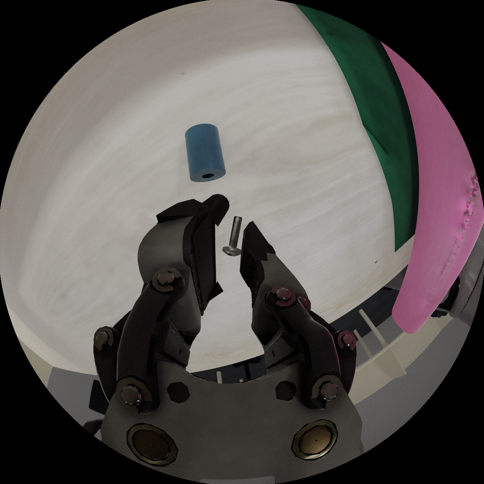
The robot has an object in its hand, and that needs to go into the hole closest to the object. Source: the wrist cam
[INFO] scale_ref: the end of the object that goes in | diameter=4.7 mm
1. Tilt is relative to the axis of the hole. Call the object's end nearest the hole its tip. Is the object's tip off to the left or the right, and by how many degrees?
The right, 21°
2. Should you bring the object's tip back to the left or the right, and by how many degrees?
The left, 21°
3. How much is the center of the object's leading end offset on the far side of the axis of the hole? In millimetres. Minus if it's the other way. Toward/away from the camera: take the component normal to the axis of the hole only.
10.0
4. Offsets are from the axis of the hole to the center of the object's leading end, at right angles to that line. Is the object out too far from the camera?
Yes
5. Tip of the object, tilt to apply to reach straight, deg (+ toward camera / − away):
-12°
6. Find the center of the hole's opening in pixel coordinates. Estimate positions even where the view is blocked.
(208, 175)
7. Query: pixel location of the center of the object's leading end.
(238, 216)
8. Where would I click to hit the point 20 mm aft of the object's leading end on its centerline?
(232, 249)
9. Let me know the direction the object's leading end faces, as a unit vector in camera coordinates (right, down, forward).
[0.19, -0.95, -0.24]
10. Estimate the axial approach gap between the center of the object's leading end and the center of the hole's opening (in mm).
23.8 mm
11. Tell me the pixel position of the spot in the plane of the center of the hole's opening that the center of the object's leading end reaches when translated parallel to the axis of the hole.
(230, 177)
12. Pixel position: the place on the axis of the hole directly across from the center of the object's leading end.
(215, 219)
